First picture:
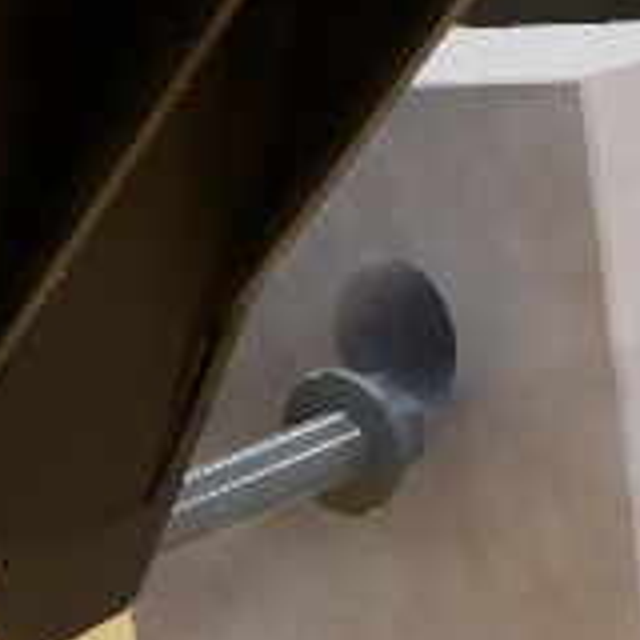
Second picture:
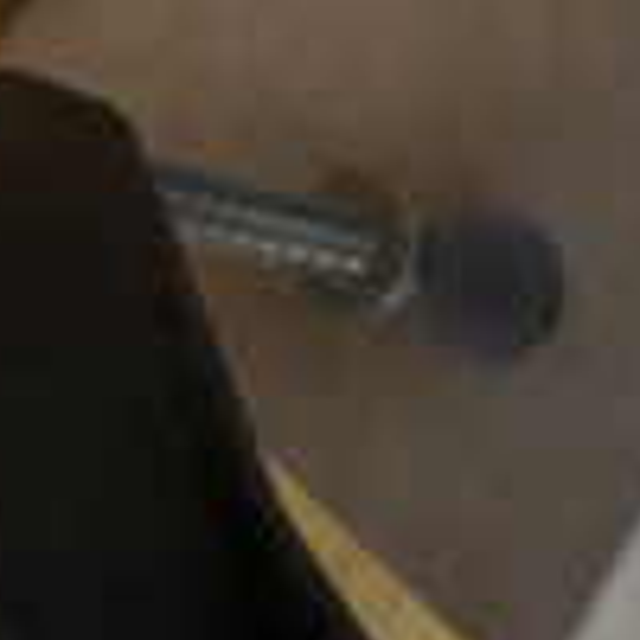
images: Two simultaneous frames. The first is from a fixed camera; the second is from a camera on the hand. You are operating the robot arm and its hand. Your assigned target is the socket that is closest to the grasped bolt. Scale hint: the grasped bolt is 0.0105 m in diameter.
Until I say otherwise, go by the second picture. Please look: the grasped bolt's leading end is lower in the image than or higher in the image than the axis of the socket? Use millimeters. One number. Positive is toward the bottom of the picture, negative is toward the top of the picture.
-0.1

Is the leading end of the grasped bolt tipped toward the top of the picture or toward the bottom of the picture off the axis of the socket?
Up

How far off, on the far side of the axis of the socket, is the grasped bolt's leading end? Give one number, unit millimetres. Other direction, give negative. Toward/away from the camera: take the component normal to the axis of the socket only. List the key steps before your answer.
The second picture: leading end at [404, 255], socket at [490, 285]
The first picture: leading end at [392, 422], socket at [394, 337]
Let g be the gap along the axis, d the offset away from the second picture's camera, and s the offset downward in the second picture
s ≈ -0.1 mm
In the second picture it looks 6.3 mm out along the axis: 0.55 g + 0.83 d = 6.3
In the first picture it looks 1.8 mm out along the axis: 0.7 g - 0.05 d - 0.71 s = 1.8
Solving: g = 2.9 mm, d = 5.7 mm
Final answer: 5.7

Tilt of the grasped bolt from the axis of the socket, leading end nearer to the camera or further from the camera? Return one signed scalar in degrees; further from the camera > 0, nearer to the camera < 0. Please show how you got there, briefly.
If it were straight, the grasped bolt would be seen about 36° from end-on
It's seen about 40° from end-on
Its back end leans 40 - 36 = 4° further from the camera, so its leading end points nearer to the camera
Final answer: -4
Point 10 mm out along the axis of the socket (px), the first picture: [297, 366]
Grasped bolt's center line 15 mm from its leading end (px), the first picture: [257, 480]
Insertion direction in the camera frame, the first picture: [0.66, -0.21, 0.72]
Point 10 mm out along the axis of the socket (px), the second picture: [410, 259]
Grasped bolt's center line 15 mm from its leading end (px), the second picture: [263, 221]
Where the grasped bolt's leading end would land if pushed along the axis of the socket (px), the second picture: [427, 262]
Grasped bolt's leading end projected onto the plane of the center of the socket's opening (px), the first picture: [420, 413]

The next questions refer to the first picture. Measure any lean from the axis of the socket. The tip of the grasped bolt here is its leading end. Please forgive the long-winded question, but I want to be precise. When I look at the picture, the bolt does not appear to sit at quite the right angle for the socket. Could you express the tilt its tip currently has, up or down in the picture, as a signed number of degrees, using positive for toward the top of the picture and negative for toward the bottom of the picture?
+4°

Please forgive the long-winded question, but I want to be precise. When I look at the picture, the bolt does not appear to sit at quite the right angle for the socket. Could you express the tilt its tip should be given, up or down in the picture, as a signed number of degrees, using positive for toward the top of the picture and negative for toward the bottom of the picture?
-4°
